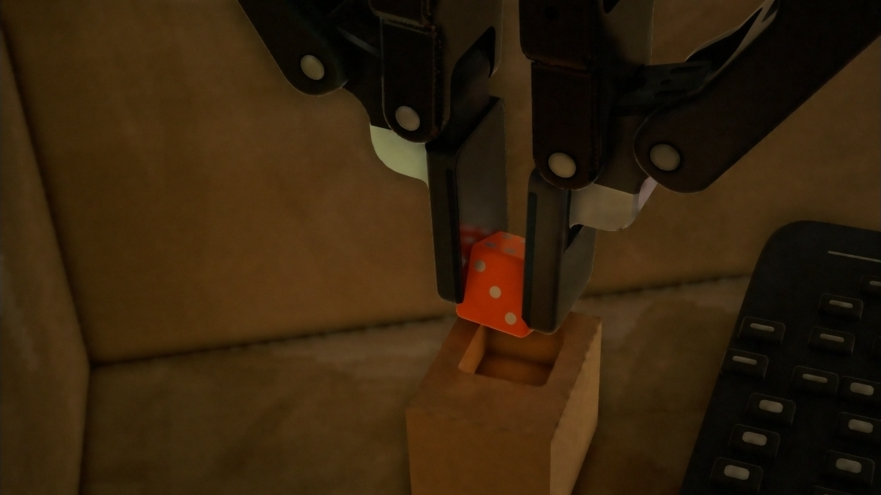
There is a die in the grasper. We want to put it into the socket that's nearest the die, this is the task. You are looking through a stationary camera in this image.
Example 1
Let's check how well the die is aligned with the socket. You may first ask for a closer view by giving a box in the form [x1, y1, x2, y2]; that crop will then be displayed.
[410, 230, 640, 460]
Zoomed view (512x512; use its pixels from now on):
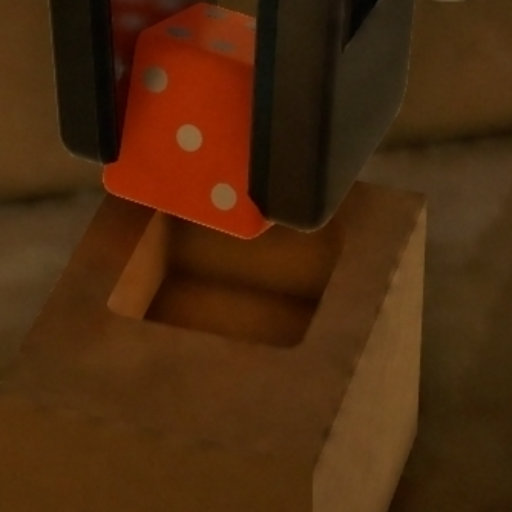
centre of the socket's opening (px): (229,268)
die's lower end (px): (207,197)
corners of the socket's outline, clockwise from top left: (166,191), (352,227), (297,352), (101,311)
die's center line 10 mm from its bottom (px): (228,93)
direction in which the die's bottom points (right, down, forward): [-0.17, 0.94, 0.30]
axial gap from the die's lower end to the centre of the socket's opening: 4 mm
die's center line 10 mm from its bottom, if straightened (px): (206,107)
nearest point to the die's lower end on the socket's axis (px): (229,232)
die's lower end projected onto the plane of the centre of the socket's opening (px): (207,234)

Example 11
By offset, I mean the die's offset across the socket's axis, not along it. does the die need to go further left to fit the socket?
no

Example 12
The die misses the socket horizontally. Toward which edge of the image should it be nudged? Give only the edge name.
right

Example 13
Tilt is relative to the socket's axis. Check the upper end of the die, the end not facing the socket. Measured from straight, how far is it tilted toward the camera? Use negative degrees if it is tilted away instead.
-17°

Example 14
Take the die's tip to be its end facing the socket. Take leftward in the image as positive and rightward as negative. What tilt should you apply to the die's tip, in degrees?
-11°

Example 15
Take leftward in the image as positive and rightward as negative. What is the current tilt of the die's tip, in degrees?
11°

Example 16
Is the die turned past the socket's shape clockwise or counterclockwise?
clockwise

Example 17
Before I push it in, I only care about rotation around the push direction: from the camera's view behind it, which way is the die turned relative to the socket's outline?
Clockwise

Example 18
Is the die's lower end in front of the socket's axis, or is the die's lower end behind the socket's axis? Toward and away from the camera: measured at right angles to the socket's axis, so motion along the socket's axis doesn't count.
behind
